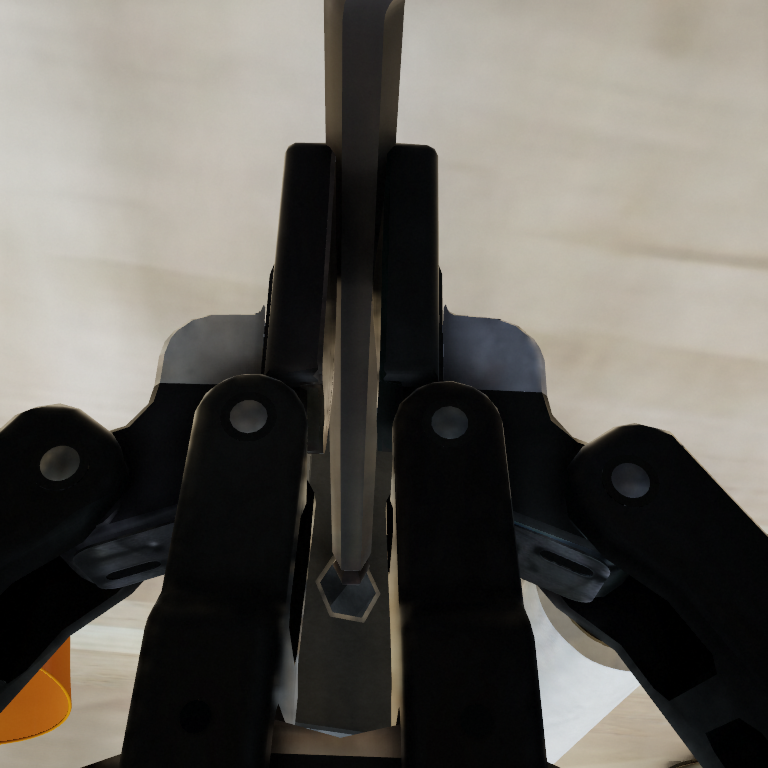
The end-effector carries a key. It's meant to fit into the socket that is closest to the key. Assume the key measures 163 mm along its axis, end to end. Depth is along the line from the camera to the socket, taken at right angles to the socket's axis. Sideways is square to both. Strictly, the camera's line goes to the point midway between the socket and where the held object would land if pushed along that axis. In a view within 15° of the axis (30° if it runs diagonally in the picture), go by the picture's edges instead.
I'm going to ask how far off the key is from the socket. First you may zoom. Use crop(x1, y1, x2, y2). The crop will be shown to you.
crop(300, 520, 460, 680)
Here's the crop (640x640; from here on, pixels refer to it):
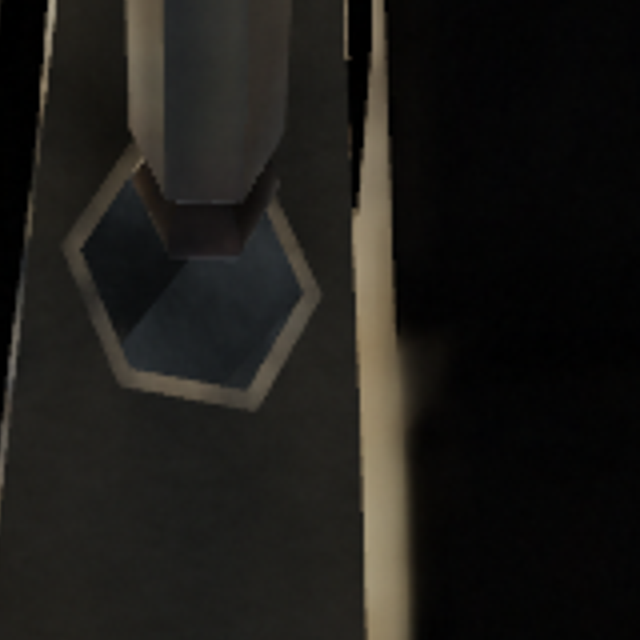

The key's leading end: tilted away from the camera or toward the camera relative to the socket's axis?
Away

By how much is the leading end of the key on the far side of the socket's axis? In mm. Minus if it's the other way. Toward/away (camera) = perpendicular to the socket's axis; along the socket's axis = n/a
3.1

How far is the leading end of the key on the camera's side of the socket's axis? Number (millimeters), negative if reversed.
-3.1

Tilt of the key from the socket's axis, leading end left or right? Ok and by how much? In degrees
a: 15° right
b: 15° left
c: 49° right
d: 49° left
a

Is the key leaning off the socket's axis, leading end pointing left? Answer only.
No

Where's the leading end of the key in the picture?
(205, 211)

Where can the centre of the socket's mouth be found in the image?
(193, 272)

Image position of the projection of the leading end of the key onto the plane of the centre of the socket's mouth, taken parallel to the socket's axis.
(198, 220)
